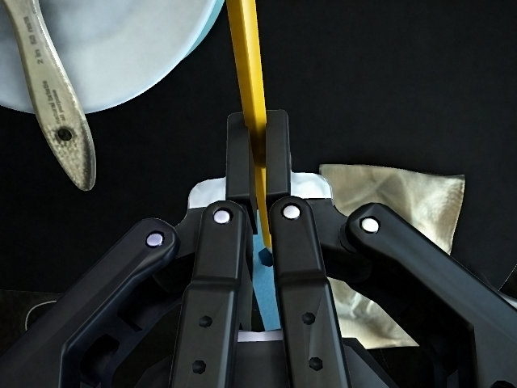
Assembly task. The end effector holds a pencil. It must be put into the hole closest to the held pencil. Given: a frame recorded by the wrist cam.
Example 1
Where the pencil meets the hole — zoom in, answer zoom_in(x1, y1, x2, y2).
zoom_in(220, 210, 320, 310)
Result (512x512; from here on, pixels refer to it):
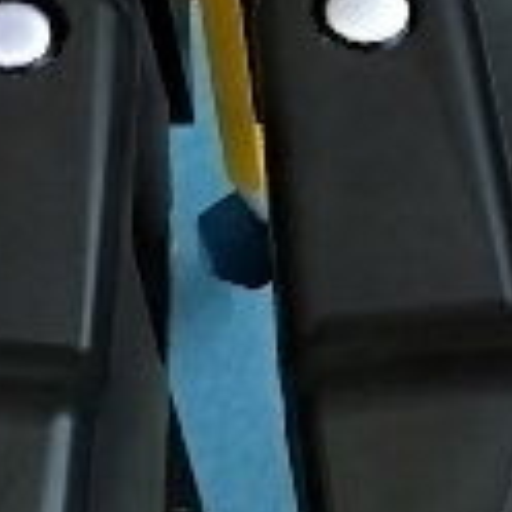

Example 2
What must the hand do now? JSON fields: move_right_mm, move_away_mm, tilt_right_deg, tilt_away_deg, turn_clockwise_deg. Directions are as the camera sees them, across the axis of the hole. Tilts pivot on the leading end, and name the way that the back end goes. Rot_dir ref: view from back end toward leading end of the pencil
{"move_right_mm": -2.1, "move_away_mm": 0.6, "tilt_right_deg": -4, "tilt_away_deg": 1, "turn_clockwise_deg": 0}
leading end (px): [268, 223]
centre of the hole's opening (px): [250, 236]
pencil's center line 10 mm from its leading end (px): [262, 177]
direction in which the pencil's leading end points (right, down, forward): [0.09, 0.59, 0.81]
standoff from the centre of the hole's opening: 3 mm
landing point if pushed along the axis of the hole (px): [271, 236]
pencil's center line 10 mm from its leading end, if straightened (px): [256, 177]
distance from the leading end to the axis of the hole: 2 mm
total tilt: 4°
